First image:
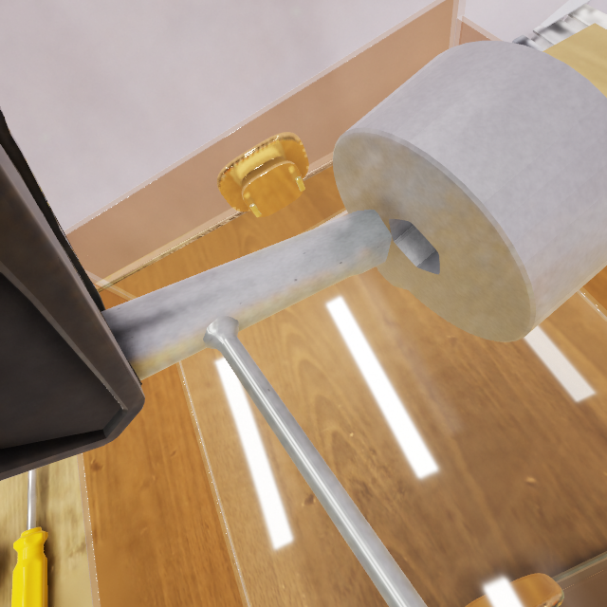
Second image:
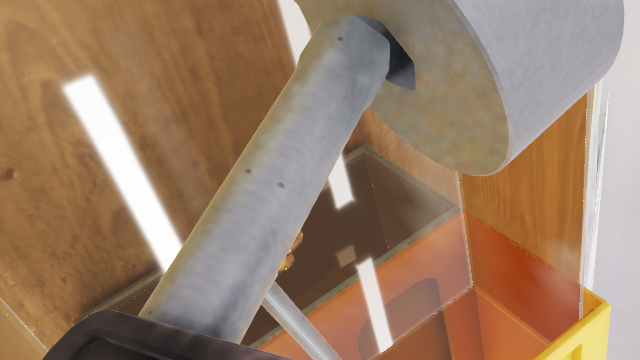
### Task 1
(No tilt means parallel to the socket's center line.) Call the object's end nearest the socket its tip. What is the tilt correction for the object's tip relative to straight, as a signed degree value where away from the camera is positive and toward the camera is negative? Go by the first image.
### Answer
-26°
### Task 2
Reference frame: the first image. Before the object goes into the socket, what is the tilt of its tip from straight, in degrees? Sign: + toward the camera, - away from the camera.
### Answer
-26°
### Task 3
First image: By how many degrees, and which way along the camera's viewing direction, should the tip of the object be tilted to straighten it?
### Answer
26° toward the camera
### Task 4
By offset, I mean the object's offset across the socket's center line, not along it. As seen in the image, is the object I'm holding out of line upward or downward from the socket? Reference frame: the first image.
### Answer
upward
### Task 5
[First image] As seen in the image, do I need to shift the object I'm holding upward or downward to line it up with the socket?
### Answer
downward
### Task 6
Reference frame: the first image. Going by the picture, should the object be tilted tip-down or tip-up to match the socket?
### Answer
tip-up
